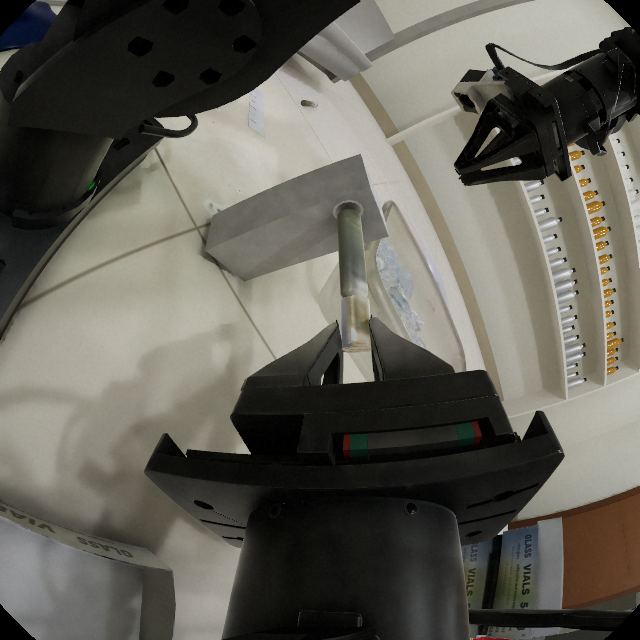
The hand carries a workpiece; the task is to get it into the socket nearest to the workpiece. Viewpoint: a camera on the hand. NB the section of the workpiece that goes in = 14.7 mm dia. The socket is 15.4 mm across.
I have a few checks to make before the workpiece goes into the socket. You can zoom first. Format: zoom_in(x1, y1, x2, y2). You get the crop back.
zoom_in(300, 180, 420, 300)
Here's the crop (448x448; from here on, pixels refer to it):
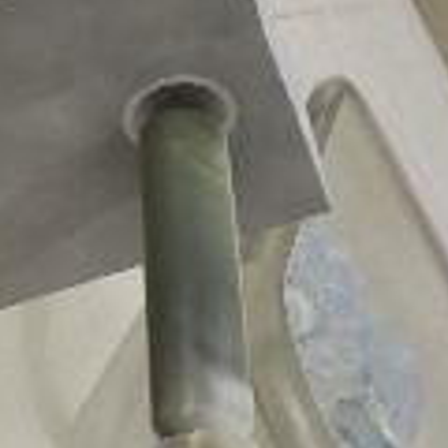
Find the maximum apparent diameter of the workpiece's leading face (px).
89 px
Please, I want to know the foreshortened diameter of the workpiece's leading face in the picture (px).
55 px
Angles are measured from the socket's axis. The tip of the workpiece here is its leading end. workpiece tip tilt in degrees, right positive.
3.6
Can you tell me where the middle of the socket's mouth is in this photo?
(180,117)
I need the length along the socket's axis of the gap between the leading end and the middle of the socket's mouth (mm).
1.3 mm
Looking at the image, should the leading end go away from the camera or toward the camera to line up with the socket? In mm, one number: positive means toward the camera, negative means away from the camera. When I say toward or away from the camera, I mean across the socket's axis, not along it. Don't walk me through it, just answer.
+2.3
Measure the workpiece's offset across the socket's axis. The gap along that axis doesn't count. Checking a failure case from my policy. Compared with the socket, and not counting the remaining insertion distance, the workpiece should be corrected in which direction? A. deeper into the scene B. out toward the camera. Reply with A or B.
B
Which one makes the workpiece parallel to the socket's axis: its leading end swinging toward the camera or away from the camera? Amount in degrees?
Away, 6.0 degrees
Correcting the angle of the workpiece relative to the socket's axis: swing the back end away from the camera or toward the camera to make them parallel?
Toward
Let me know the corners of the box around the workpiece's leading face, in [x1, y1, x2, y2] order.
[136, 104, 225, 159]
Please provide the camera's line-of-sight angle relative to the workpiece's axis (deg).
51.1 degrees
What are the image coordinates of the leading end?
(180,133)
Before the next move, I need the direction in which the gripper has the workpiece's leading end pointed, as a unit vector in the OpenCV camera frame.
[-0.01, -0.95, 0.32]
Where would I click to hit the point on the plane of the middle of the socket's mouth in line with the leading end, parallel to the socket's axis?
(179,127)
